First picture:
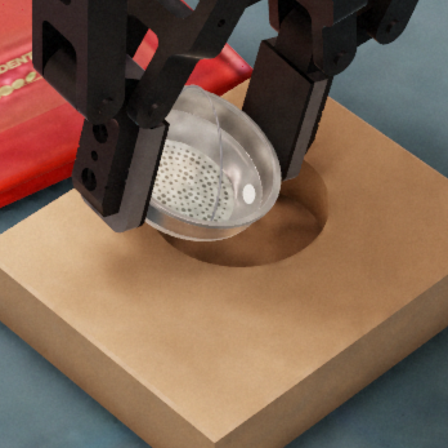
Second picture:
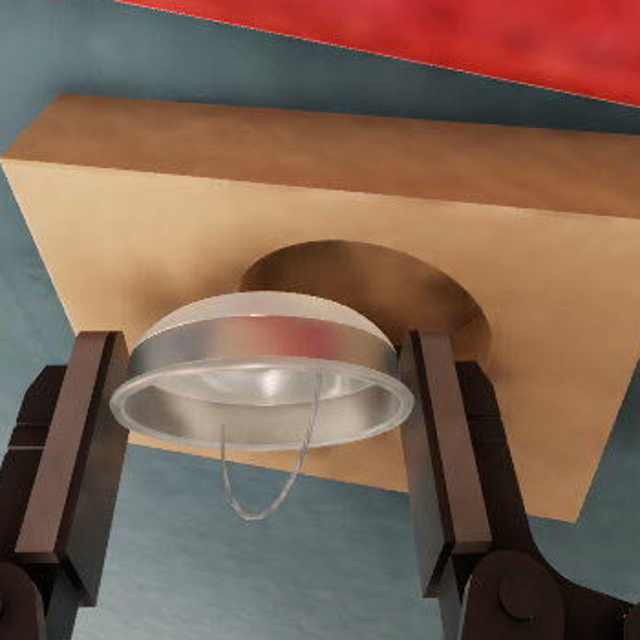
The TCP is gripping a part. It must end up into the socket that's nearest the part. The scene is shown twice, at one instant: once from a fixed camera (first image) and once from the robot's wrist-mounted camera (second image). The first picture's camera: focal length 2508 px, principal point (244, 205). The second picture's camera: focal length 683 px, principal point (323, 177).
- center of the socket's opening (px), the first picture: (239, 201)
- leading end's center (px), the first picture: (177, 187)
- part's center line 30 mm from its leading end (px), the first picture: (216, 119)
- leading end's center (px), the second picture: (266, 331)
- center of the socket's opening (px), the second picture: (357, 336)
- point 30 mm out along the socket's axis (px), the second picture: (327, 480)
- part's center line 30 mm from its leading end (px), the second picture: (262, 510)
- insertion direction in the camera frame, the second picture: [0.21, -0.62, 0.76]
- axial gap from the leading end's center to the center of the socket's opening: 9.1 mm
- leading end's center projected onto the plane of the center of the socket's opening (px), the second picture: (278, 294)
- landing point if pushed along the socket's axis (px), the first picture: (177, 210)

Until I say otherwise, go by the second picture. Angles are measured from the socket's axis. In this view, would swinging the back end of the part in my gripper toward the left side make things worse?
No

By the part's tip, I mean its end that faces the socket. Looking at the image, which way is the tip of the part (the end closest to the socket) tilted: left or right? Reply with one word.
left

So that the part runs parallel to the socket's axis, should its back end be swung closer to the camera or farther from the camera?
closer

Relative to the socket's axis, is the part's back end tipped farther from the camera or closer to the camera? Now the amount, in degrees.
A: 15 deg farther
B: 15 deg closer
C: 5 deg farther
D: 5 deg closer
A

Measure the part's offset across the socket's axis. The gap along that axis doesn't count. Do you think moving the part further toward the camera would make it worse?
Yes

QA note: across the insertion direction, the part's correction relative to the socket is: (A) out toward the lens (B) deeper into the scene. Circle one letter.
B

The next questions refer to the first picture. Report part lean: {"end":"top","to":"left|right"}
{"end":"top","to":"right"}

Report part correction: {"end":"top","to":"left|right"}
{"end":"top","to":"left"}

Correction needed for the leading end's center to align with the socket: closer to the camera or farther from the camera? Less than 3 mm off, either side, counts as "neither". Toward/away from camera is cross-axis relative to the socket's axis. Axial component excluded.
farther

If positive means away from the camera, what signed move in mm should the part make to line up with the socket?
+3.8 mm
